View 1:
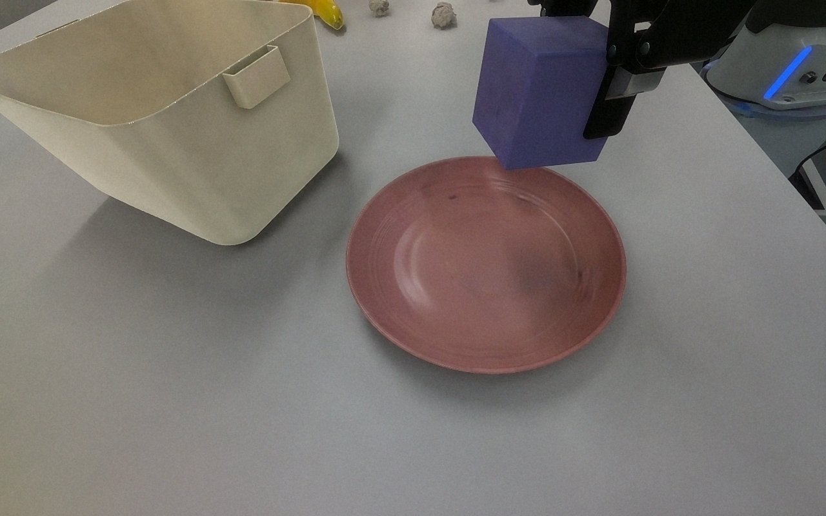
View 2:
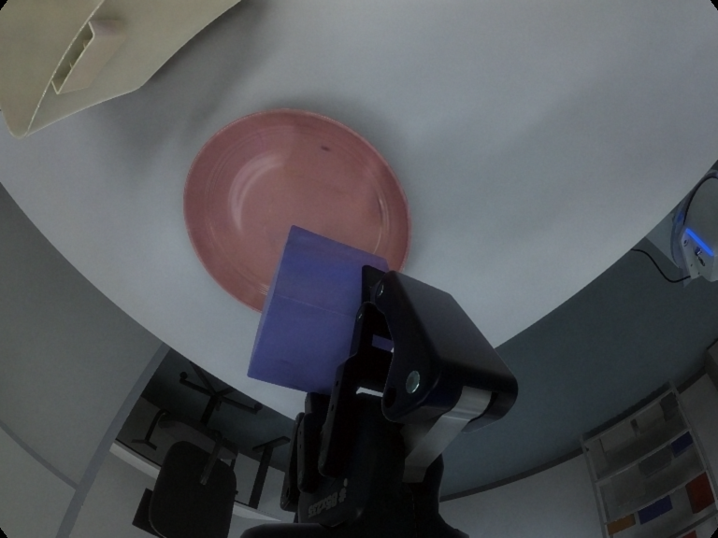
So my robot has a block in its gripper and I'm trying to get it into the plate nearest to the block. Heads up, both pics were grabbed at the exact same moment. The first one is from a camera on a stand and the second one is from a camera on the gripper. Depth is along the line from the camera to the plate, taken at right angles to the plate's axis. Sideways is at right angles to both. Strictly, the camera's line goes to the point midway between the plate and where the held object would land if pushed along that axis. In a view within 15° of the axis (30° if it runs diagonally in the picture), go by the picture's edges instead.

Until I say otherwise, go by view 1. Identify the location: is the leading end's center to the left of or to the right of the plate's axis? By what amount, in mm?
right, 25.3 mm

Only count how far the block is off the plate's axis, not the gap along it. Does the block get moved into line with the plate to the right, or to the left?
left

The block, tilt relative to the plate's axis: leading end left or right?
left

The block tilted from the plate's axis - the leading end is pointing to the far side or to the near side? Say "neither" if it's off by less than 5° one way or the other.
near side

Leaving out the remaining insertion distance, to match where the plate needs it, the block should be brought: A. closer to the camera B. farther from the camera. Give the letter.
A

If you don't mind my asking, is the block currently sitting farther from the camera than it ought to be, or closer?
farther
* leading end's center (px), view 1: (529, 140)
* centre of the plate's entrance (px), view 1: (477, 238)
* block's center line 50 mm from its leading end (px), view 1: (555, 53)
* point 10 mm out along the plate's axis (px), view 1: (478, 230)
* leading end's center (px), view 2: (322, 281)
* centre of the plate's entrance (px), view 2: (286, 234)
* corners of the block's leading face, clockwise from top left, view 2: (292, 223), (387, 258), (346, 326), (264, 301)
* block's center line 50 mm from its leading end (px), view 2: (318, 342)
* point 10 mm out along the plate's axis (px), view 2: (282, 240)
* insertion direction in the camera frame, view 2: [0.10, -0.56, 0.82]
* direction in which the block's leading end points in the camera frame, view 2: [-0.06, -0.56, 0.83]
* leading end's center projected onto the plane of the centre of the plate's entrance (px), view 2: (337, 234)
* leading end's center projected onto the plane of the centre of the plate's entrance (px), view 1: (516, 209)

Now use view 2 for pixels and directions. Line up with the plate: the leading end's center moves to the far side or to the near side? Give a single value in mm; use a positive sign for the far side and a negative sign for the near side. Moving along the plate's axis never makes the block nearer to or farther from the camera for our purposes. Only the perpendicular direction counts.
21.5

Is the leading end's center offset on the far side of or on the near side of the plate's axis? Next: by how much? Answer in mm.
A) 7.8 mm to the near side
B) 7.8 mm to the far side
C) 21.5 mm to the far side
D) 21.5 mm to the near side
D
